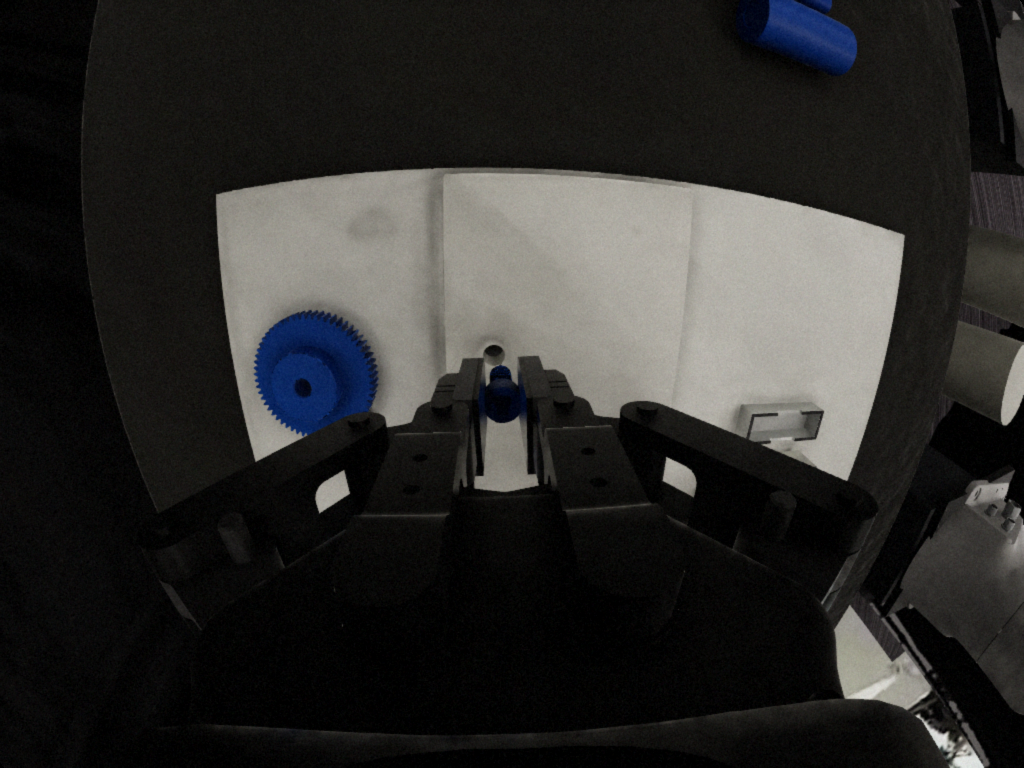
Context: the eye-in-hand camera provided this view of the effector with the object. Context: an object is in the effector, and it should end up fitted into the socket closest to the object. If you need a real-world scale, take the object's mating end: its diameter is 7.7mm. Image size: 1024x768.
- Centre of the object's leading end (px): (500, 375)
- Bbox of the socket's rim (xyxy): [483, 345, 504, 365]
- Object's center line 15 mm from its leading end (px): (501, 391)
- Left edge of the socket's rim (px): (483, 356)
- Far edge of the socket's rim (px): (494, 365)
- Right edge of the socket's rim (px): (504, 354)
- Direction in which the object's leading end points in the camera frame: [-0.05, -0.37, 0.93]
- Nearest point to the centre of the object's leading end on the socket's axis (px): (495, 378)
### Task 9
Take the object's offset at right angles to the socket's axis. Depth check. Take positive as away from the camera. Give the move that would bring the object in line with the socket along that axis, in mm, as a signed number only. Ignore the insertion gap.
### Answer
+1.1
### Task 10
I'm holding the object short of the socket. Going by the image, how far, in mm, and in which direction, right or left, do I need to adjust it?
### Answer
1.9 mm, left
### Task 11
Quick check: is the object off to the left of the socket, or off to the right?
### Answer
It's off to the right.
